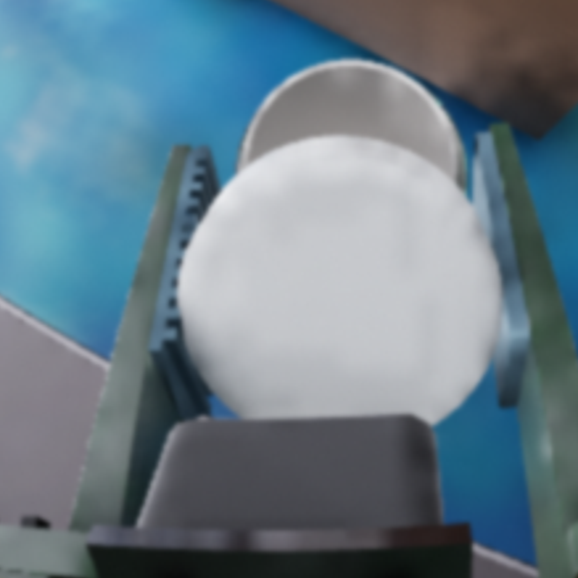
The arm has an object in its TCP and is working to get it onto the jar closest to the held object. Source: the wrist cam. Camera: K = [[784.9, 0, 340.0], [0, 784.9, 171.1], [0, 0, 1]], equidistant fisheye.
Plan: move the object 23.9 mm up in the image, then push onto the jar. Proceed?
No. Tilt the object's top 26° up in the image, pivoting on its bottom. Then make that move, and push it straight on.
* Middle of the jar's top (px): (348,162)
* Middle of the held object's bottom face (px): (342,279)
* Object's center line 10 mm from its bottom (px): (340,303)
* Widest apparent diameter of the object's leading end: 293 px
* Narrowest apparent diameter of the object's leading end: 269 px
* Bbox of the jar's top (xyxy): [241, 59, 456, 271]
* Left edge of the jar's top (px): (240,163)
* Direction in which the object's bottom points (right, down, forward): [0.04, -0.26, 0.96]
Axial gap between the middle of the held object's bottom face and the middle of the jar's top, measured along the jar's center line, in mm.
Can't tell exactly when looking along the axis: probably 16 to 33 mm. A side view would help.
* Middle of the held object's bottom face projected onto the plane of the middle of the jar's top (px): (347,284)
